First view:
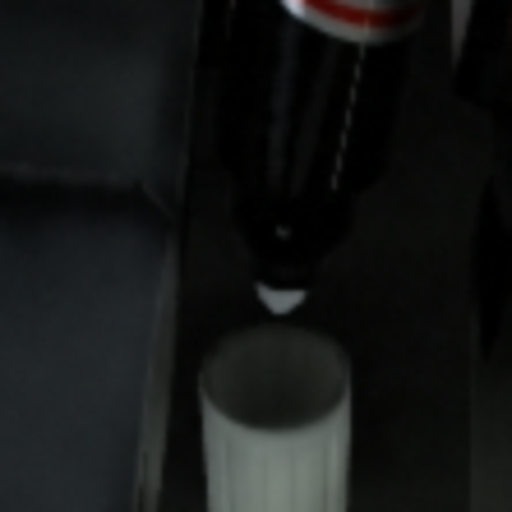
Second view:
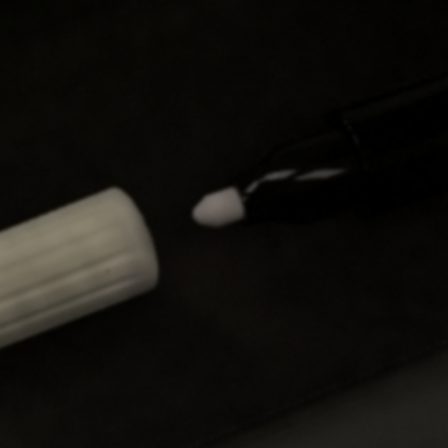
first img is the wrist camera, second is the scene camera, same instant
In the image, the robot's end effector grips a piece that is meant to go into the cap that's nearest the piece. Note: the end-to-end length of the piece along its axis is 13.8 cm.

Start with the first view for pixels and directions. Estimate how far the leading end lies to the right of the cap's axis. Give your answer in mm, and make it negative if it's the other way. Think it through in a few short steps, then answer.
Leading end at (278, 308), cap at (275, 371)
Gap along the axis ≈ 8.2 mm
Pushed straight in, it lands at (279, 371)
Its miss has a component of 4.3 px to the right
Scale that way ≈ 11.12 px/mm
Offset = 4.3 / 11.12 = 0.4 mm
=> 0.4
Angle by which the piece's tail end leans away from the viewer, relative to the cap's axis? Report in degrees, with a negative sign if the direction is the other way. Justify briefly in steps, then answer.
If it were straight, the piece would be seen about 44° from end-on
It's seen about 40° from end-on
Its tail end leans 44 - 40 = 4° toward the viewer, so its leading end points away from the viewer
=> -4
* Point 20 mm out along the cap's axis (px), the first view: (272, 209)
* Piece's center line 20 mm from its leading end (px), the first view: (301, 145)
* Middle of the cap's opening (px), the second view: (133, 238)
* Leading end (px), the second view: (192, 217)
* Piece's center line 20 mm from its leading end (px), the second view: (338, 168)
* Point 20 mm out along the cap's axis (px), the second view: (272, 183)
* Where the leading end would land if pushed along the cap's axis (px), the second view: (135, 240)
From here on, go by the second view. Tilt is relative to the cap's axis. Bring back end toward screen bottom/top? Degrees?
Toward screen top, 3°
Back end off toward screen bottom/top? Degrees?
Toward screen bottom, 3°
